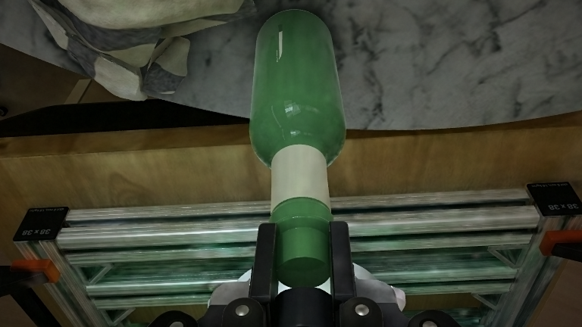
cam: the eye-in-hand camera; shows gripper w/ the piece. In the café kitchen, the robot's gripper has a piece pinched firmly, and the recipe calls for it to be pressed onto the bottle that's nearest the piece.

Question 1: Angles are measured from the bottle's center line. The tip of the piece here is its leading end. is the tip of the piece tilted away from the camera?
yes
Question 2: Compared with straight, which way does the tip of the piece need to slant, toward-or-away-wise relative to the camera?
Toward the camera
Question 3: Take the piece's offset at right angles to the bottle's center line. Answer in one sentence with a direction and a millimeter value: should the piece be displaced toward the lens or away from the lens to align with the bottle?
It should be displaced 3.1 mm toward the lens.
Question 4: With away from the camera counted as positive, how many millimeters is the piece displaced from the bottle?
3.1 mm
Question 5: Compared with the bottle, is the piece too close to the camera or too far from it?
Too far
